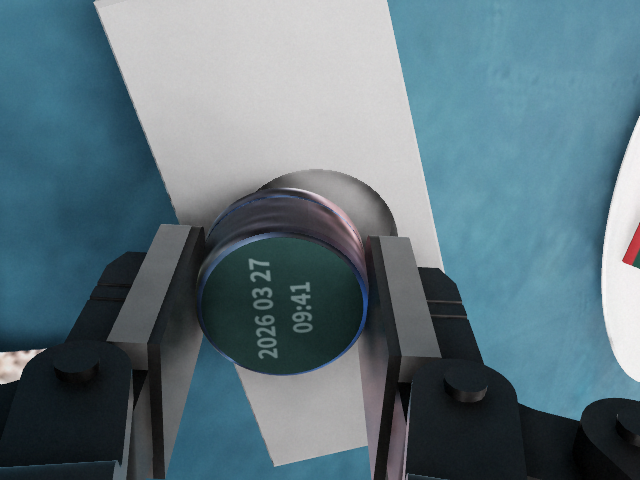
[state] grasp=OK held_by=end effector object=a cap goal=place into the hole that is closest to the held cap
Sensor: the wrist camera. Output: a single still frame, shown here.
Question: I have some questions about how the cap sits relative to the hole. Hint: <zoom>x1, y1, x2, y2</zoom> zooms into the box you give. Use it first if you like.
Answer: <zoom>170, 60, 550, 440</zoom>
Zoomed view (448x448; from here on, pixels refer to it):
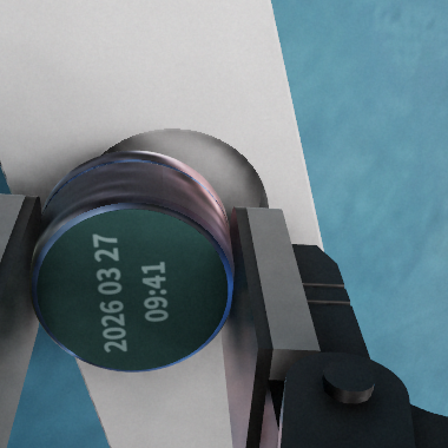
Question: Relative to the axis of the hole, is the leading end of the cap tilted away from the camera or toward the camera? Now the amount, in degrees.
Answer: 0°
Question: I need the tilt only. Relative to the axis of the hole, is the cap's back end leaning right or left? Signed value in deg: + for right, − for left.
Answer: -1
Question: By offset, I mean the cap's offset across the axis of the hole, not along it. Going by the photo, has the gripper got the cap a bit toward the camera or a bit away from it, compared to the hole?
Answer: A bit away from the camera, 1 mm.
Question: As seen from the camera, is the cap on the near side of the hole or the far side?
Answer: far
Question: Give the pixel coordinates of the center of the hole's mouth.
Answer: (170, 220)
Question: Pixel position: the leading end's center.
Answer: (134, 236)
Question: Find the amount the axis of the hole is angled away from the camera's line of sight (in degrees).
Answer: 28
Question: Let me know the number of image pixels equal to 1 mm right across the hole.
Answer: 6.6
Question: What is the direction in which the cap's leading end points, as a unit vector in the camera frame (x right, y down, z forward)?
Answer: [-0.03, -0.47, 0.88]
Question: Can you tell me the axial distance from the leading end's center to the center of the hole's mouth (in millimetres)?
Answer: 2
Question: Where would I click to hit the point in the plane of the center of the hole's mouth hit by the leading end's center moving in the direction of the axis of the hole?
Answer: (134, 230)
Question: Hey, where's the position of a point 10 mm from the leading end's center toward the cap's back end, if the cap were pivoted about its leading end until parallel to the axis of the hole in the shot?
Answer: (134, 271)
